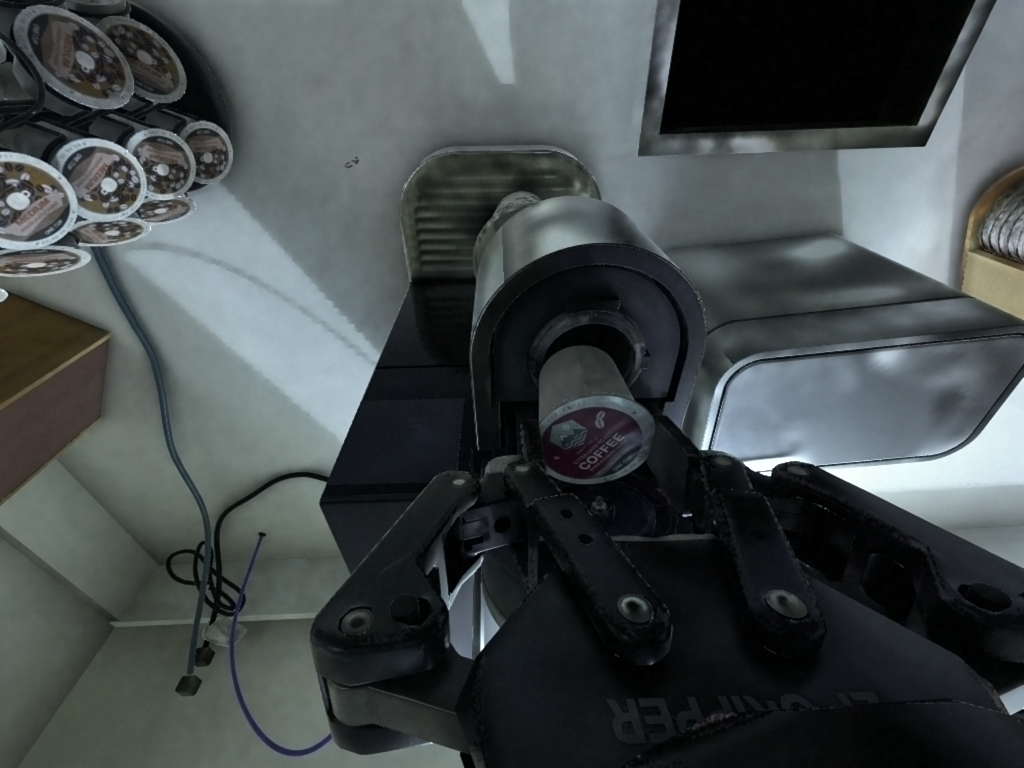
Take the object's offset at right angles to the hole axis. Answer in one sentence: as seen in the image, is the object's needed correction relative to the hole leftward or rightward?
Its needed correction is rightward.

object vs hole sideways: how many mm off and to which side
6.8 mm, left
